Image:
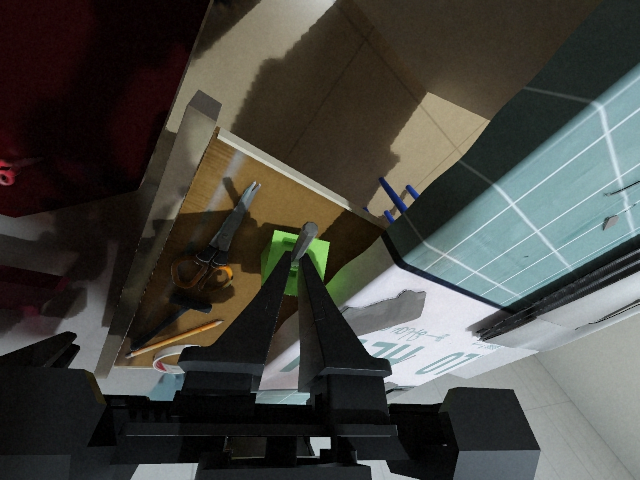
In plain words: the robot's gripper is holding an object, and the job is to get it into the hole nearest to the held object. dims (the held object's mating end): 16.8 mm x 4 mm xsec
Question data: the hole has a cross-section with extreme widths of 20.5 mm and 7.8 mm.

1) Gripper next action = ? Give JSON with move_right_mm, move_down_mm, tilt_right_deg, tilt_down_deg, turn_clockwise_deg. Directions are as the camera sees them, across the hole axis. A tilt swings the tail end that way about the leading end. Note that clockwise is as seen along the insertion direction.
{"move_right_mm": -0.1, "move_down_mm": 0.5, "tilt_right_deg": -1, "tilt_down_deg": 4, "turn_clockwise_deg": 10}
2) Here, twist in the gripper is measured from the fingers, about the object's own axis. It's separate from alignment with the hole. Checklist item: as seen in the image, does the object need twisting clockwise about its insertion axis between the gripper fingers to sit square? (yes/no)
Yes
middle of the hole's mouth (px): (286, 271)
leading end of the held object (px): (290, 266)
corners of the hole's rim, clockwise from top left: (276, 265), (298, 269), (297, 278), (274, 273)
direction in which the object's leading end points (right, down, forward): [-0.22, 0.29, 0.93]
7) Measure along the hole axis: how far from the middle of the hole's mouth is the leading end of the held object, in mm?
Hard to tell when looking along the axis: roughly 26 to 49 mm. A side view would help.
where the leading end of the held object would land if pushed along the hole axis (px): (287, 271)
